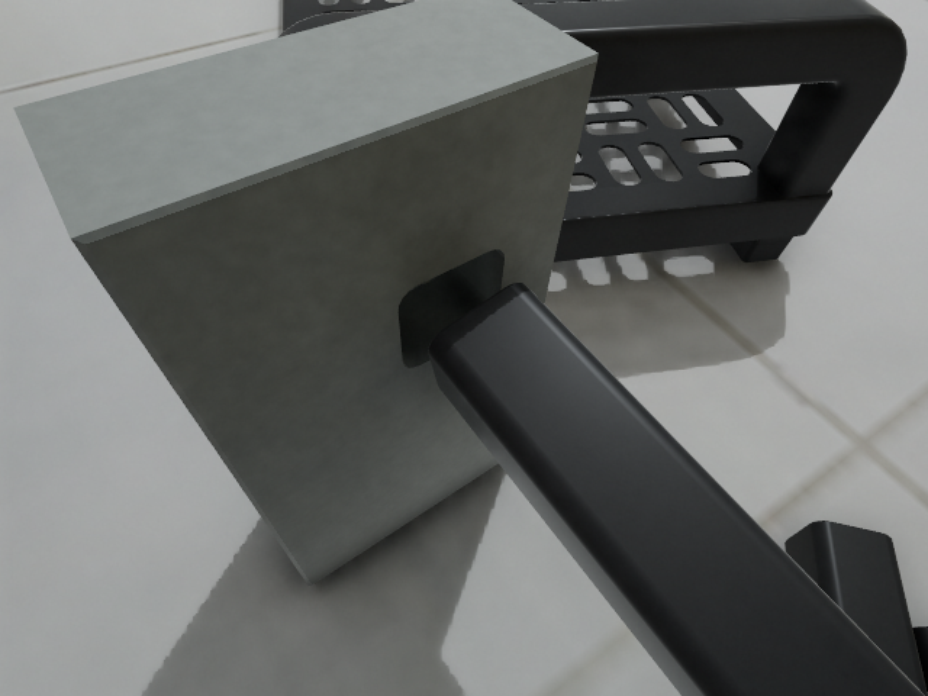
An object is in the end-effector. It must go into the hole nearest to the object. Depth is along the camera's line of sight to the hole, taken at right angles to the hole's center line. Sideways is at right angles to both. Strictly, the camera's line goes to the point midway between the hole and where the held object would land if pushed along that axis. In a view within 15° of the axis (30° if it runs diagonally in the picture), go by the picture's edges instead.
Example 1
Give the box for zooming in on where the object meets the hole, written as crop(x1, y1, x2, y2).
crop(310, 176, 830, 696)
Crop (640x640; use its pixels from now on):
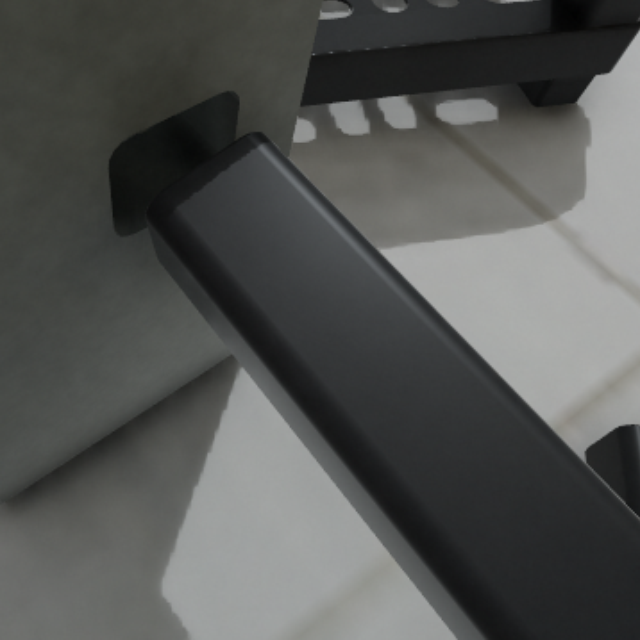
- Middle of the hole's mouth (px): [175, 167]
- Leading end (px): [207, 197]
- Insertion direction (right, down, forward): [-0.58, -0.66, 0.48]
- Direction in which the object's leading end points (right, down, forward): [-0.59, -0.70, 0.41]
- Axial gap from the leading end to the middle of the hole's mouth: 7 mm
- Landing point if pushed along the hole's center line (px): [182, 170]
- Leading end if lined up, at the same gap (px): [201, 195]
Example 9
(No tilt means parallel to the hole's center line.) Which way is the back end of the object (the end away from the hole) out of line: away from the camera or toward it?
Away from the camera
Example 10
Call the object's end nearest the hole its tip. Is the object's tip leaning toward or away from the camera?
It's leaning toward the camera.
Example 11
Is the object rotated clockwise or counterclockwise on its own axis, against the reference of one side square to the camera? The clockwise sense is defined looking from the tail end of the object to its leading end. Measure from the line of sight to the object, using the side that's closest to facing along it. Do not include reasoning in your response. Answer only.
Clockwise
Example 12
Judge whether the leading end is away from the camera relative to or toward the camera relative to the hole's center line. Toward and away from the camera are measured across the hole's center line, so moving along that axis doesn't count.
Away
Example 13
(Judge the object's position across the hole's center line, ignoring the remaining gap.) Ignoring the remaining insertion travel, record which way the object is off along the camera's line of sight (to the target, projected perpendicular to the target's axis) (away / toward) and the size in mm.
Away, 2 mm
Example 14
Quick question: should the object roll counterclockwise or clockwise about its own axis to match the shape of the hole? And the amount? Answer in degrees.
11 degrees clockwise
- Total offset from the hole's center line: 2 mm
